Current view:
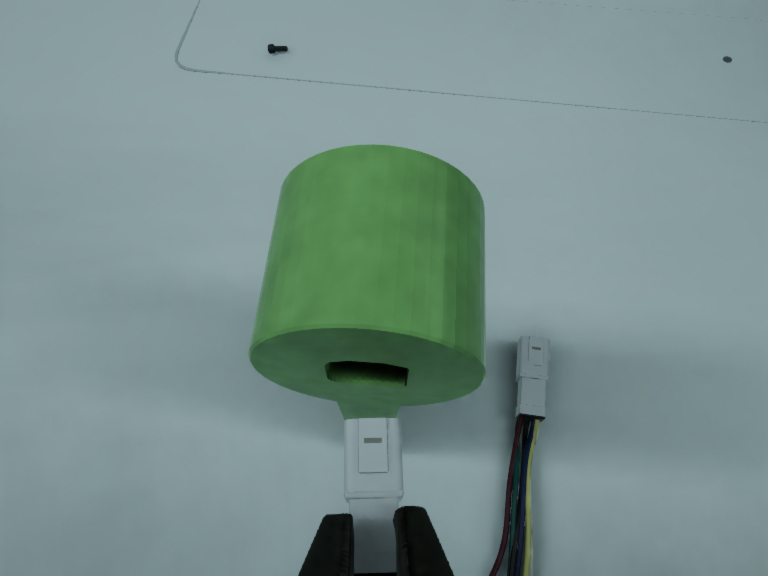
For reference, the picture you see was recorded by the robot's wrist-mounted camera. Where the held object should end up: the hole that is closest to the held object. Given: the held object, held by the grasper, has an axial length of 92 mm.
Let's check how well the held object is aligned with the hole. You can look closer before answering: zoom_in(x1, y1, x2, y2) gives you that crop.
zoom_in(250, 306, 520, 576)
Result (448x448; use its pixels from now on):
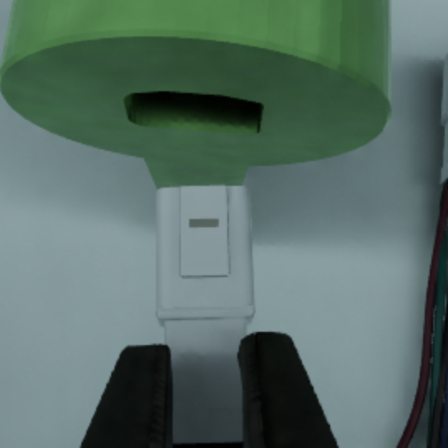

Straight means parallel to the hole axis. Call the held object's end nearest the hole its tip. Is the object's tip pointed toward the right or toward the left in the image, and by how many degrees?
Toward the left, 3°

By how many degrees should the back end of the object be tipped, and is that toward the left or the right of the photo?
3°, toward the left.

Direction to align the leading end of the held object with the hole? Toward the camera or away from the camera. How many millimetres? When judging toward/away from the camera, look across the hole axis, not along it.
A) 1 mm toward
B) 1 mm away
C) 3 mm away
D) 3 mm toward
D

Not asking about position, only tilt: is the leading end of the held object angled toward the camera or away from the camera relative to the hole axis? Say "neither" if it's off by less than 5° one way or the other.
neither

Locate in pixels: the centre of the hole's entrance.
[193, 112]

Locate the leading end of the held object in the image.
[203, 191]

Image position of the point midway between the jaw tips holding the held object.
[206, 375]

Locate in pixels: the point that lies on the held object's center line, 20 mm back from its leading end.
[199, 378]

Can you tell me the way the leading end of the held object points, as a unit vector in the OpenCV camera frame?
[0.02, -0.89, 0.45]

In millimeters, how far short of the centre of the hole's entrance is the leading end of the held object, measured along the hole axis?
9 mm

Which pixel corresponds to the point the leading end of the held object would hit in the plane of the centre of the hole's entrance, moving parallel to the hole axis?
[209, 121]

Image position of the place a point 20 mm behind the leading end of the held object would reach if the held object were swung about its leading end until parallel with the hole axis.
[188, 377]
